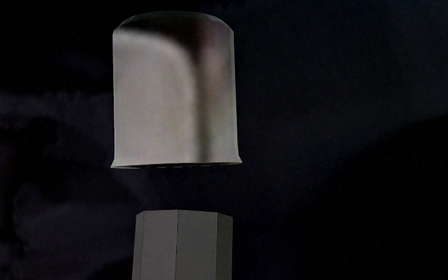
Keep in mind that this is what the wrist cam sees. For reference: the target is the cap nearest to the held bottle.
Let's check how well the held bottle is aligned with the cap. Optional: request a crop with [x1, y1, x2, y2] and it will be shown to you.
[100, 100, 280, 280]
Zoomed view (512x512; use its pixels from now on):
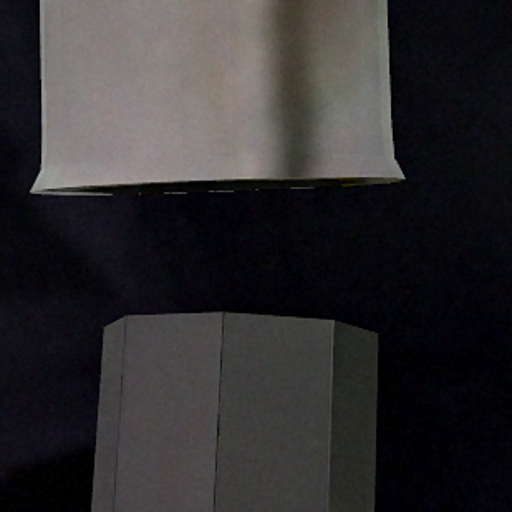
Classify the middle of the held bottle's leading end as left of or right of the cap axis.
Right
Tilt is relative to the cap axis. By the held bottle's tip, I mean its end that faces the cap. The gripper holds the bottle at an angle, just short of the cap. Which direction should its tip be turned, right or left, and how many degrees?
Left, 4 degrees
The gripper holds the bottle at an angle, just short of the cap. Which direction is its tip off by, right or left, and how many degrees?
Right, 4 degrees
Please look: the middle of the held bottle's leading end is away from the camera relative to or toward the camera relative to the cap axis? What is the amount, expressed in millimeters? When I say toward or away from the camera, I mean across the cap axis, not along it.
Hard to tell from this view: probably between 9 mm toward and 4 mm away. A closer look or another angle would help.
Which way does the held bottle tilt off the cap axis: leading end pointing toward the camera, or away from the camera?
Away
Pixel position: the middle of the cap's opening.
[221, 186]
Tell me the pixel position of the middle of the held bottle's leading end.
[240, 328]
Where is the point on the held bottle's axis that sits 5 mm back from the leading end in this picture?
[237, 408]
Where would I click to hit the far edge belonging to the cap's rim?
[222, 191]
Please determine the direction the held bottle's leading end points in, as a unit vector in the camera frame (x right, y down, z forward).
[0.02, -0.96, 0.27]
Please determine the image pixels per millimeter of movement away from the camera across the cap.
0.5
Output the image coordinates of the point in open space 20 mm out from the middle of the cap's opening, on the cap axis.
[230, 507]
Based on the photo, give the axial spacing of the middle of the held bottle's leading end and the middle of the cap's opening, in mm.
9
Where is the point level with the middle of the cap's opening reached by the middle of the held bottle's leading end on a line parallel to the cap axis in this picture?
[236, 186]
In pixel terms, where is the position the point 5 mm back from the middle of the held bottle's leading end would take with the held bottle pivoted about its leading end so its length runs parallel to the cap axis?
[243, 408]
